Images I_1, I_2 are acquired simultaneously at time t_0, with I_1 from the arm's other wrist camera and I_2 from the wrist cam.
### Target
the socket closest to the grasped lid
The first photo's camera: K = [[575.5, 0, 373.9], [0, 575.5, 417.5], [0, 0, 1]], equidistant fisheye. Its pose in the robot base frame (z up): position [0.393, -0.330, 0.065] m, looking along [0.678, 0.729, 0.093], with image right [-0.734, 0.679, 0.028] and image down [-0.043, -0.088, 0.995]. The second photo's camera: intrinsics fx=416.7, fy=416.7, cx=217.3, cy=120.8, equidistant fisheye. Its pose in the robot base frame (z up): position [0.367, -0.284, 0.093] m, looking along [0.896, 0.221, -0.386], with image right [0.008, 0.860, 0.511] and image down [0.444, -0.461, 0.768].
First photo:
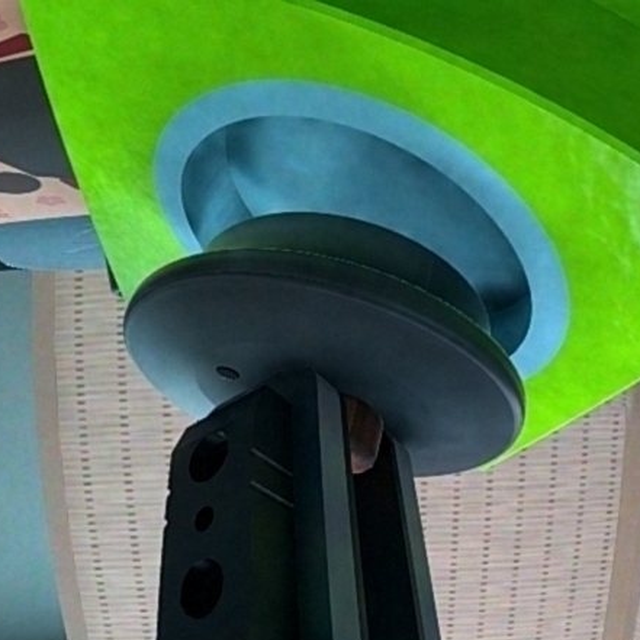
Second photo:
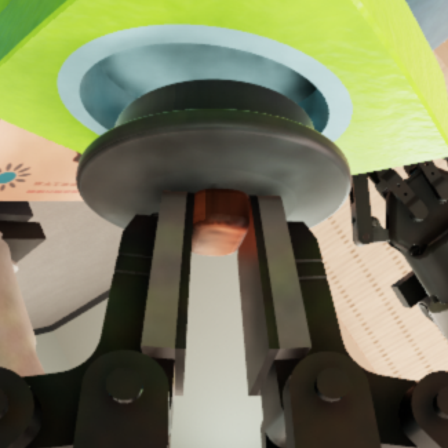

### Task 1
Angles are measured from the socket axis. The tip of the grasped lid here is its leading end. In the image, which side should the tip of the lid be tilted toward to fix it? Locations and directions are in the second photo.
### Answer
Right
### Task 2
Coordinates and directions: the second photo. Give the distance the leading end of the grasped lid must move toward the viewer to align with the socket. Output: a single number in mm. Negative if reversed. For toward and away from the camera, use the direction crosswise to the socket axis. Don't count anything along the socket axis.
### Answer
-0.3
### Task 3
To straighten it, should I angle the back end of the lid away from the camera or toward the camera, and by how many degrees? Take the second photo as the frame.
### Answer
Away from the camera, 10 degrees
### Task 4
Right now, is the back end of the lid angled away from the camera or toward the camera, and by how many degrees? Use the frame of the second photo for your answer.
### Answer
Toward the camera, 10 degrees
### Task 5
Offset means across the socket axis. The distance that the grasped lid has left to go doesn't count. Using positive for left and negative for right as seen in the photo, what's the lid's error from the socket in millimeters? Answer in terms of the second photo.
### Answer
-3.6 mm
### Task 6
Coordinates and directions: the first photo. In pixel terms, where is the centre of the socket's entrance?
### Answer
(343, 270)
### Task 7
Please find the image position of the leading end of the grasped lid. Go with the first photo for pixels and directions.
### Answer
(339, 316)
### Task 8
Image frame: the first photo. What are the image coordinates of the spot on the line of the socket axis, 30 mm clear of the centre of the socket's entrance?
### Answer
(259, 427)
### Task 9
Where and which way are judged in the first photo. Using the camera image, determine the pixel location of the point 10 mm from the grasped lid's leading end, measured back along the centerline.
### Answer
(324, 369)
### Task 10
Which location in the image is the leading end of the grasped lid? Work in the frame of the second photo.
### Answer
(214, 144)
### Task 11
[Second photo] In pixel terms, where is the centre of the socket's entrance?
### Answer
(202, 117)
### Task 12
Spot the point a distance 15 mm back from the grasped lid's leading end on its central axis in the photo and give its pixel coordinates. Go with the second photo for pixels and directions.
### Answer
(213, 200)
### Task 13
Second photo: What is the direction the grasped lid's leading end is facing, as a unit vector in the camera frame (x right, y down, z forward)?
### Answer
[0.01, -0.82, 0.58]
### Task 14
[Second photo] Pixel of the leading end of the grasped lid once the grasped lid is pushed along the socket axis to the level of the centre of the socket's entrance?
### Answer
(216, 118)
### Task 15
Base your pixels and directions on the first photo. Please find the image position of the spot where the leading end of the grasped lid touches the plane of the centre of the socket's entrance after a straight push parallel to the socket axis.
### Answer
(356, 284)
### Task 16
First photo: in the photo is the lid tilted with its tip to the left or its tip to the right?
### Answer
left
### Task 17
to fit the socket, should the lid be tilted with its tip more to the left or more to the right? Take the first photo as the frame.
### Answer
right
